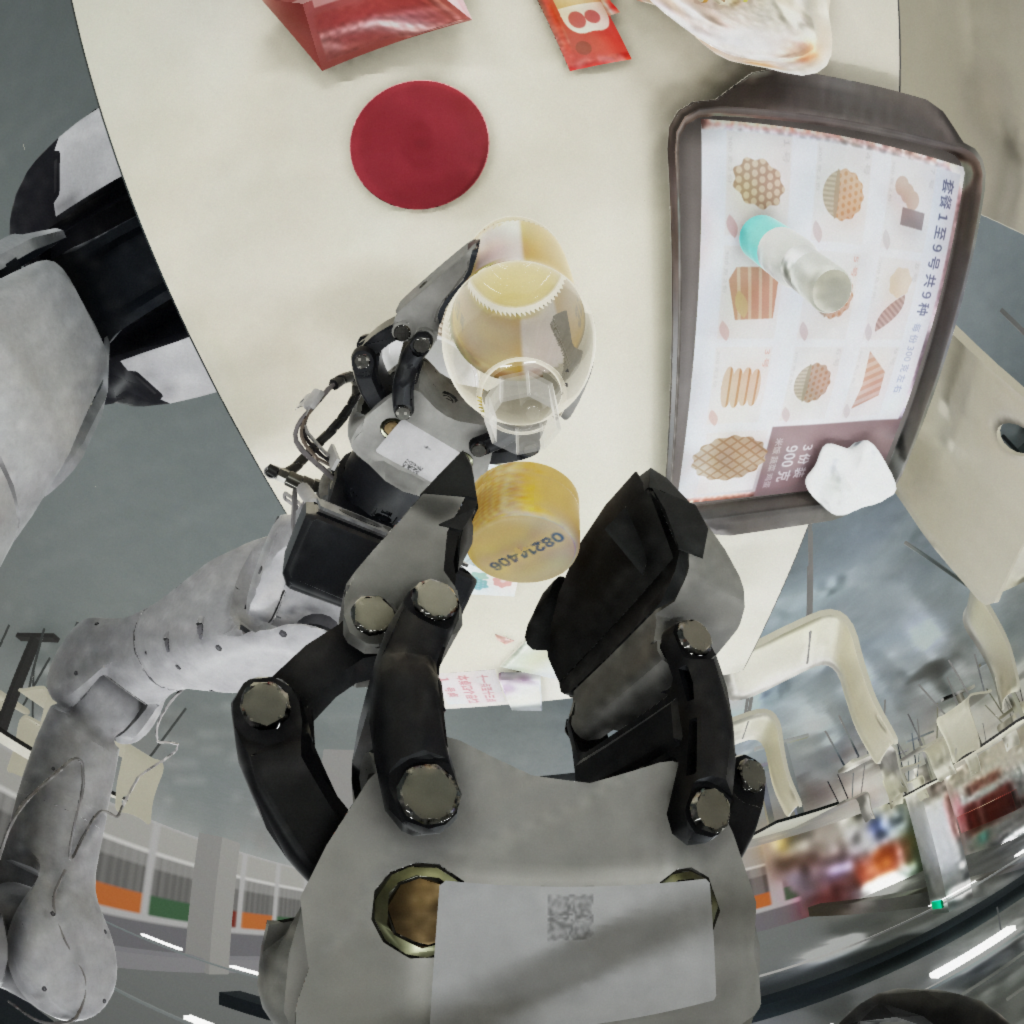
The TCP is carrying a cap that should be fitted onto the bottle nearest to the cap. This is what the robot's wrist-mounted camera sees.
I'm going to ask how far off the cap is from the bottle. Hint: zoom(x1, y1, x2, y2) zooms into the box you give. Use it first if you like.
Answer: zoom(420, 330, 680, 590)
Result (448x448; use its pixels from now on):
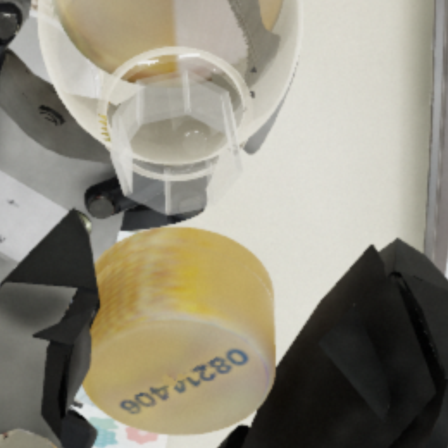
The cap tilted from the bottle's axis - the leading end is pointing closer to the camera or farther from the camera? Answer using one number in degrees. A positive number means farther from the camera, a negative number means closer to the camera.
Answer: -1
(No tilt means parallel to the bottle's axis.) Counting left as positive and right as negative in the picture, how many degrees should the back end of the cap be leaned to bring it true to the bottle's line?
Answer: -4°
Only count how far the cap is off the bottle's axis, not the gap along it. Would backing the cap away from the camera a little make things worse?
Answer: Yes
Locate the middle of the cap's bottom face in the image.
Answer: [179, 295]
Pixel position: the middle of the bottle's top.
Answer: [177, 164]
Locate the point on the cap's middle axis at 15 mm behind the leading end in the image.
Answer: [176, 370]
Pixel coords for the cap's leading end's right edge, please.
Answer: [273, 295]
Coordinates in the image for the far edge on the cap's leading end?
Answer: [183, 357]
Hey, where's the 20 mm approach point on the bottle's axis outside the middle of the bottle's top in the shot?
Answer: [181, 237]
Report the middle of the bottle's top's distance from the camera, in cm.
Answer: 15.8 cm
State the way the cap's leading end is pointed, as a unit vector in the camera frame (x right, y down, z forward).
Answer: [0.05, -0.72, 0.69]
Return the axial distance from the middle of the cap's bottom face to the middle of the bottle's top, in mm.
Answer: 30 mm
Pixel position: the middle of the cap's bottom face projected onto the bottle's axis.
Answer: [184, 282]
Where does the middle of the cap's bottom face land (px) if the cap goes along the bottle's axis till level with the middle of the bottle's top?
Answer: [173, 177]
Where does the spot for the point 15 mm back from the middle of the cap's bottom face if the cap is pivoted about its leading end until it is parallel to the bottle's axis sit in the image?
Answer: [183, 369]
